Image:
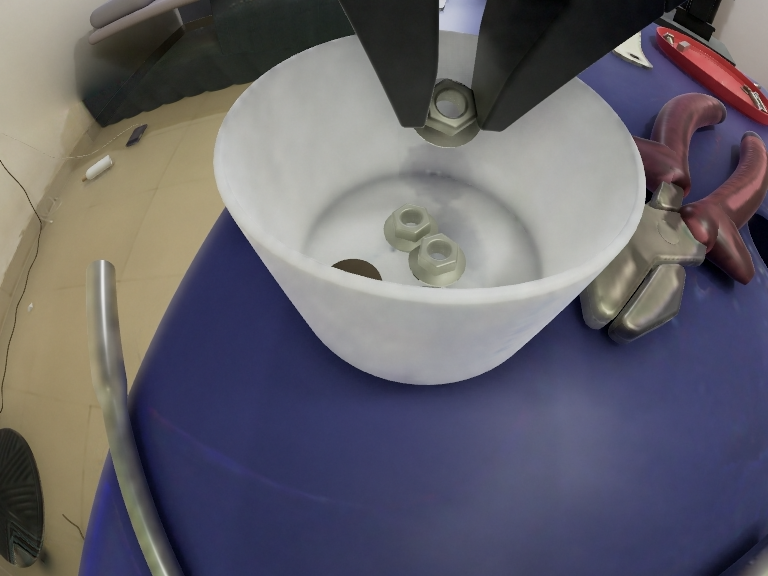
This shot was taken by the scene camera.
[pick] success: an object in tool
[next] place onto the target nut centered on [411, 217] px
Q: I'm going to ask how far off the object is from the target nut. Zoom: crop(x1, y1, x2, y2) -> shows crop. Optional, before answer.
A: crop(290, 60, 520, 290)
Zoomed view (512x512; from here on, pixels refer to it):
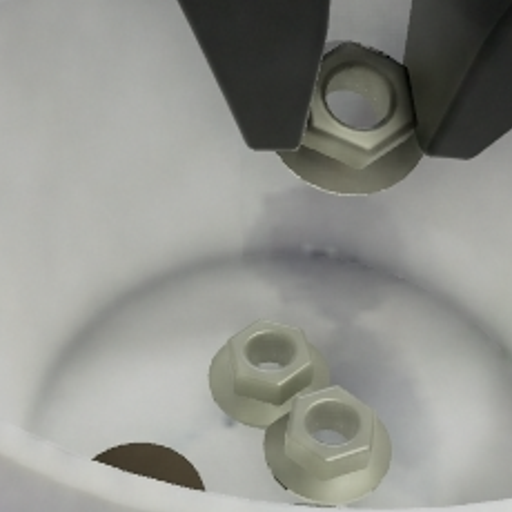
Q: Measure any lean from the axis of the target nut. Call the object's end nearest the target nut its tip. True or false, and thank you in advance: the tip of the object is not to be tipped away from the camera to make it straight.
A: True
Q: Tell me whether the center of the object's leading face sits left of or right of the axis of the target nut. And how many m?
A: 0.0056 m right
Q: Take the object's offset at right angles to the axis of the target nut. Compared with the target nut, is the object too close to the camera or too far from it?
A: Too far
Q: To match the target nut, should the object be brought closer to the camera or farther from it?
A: Closer
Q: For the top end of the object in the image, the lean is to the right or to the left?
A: right
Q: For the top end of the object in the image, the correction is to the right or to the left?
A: left
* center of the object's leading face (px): (346, 118)
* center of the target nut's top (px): (270, 349)
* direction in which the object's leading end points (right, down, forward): [-0.02, -0.15, 0.99]
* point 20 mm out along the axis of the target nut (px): (275, 210)
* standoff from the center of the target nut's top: 0.0295 m
